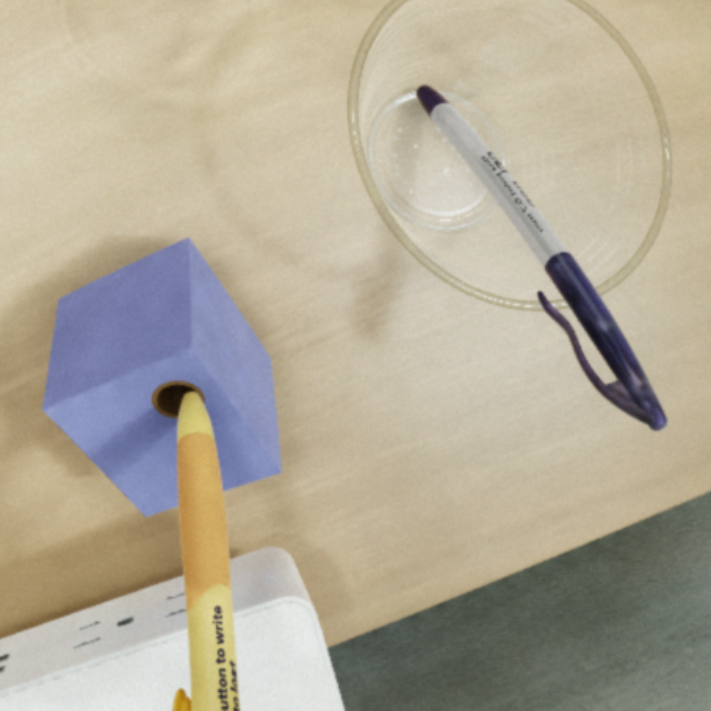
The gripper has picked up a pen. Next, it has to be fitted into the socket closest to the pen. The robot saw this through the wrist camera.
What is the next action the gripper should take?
Tilt the pen's back end 4° left and 3° toward the camera, pivoting on its leading end. Move the pen 3.4 mm left and 2.9 mm away from the camera. Then slide it straight in.
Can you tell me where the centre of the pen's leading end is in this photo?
x=191, y=396
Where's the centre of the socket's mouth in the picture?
x=178, y=400
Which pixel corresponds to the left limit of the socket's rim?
x=156, y=399
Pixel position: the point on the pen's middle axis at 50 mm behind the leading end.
x=205, y=561
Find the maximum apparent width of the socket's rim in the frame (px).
43 px
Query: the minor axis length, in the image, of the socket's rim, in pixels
30 px
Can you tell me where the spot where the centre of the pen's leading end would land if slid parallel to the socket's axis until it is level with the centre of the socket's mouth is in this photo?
x=191, y=392
